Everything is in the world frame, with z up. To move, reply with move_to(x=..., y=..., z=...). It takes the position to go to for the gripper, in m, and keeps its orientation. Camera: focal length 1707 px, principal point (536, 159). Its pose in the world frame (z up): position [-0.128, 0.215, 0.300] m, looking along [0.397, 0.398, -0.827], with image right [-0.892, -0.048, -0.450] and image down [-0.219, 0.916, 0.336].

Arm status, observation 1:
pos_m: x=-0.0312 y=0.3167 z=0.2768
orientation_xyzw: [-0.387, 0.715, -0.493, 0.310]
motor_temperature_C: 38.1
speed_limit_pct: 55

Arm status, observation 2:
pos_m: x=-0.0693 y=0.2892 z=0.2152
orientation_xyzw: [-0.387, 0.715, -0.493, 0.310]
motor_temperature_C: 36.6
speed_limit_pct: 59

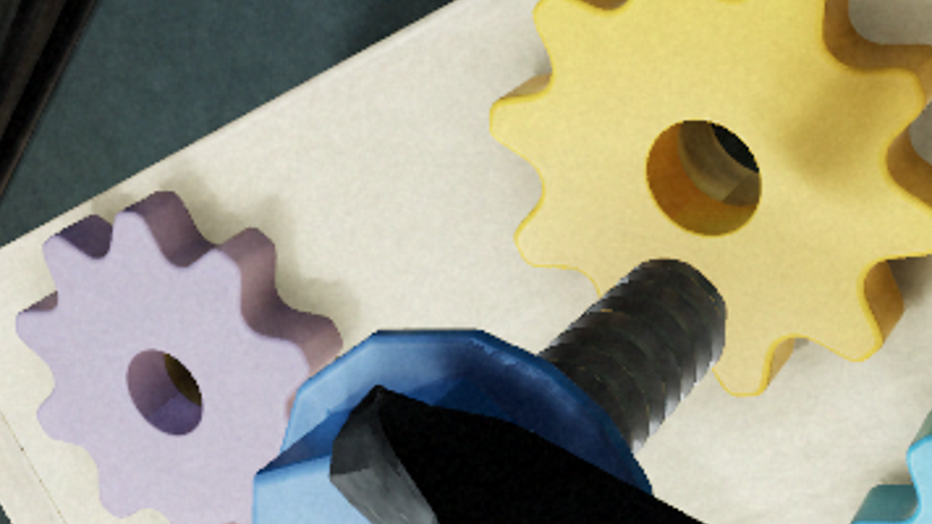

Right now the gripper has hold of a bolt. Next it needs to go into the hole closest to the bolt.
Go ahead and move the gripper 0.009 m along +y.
move_to(x=-0.0693, y=0.2982, z=0.2152)
